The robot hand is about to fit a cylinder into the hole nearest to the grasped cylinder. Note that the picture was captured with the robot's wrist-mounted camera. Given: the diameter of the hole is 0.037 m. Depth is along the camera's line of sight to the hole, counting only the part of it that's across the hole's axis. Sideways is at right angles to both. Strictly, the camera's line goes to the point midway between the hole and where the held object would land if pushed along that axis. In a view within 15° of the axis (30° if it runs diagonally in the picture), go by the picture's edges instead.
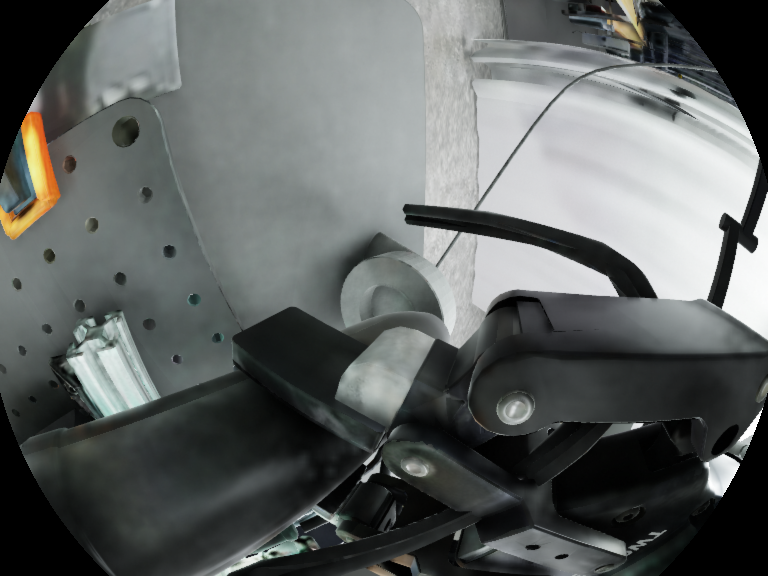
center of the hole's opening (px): [386, 317]
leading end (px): [427, 336]
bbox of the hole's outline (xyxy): [359, 284, 416, 347]
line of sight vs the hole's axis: 39 degrees
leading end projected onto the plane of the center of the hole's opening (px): [432, 332]
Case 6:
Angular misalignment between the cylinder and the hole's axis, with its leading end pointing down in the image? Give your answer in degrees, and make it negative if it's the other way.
5
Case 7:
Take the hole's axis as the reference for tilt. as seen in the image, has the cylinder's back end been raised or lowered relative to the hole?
it's been raised.
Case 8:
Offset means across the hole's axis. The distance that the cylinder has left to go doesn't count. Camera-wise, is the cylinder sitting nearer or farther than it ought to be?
nearer
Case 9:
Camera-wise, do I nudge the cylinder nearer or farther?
farther
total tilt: 6 degrees
